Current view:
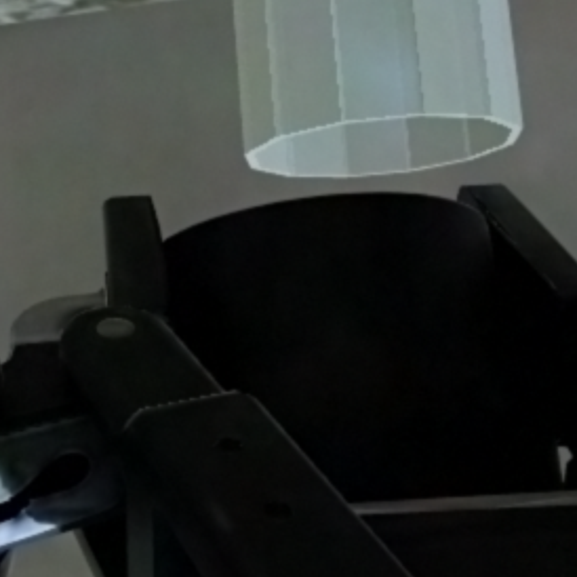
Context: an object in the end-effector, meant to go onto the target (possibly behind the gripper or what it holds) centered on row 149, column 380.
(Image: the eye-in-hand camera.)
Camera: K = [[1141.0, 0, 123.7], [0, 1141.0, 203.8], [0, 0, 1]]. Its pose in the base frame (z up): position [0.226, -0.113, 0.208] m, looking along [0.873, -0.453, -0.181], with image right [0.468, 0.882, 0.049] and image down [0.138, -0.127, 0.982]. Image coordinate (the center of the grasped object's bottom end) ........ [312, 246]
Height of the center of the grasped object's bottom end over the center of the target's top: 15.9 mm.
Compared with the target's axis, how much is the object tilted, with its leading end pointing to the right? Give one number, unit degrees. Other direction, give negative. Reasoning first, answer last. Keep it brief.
Leading end at [312, 246]
30 mm back along its center line: [342, 465]
If it were straight, that would be at [329, 467]
The difference has a component of 13.4 px to the right
At about 7.65 px/mm, that's 13.4 / 7.65 = 1.8 mm
Its back end leans asin(1.8 / 30) = 3° that way, so its leading end points to the left
=> -3
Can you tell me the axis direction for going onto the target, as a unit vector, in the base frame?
[0.00, 0.00, -1.00]
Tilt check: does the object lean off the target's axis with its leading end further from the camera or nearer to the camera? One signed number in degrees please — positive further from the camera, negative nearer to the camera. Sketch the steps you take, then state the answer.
If it were straight, the object would be seen about 82° from end-on
It's seen about 75° from end-on
Its back end leans 82 - 75 = 7° nearer to the camera, so its leading end points further from the camera
=> 7
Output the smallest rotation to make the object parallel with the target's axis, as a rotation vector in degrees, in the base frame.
[5, 6, 0]
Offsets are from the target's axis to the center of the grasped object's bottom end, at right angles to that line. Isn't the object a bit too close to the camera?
Yes
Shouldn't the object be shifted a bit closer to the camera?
No
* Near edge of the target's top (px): [382, 116]
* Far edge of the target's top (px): [378, 175]
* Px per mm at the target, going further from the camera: 1.4
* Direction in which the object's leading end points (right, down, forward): [-0.08, -0.95, 0.32]
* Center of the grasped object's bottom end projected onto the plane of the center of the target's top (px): [303, 135]
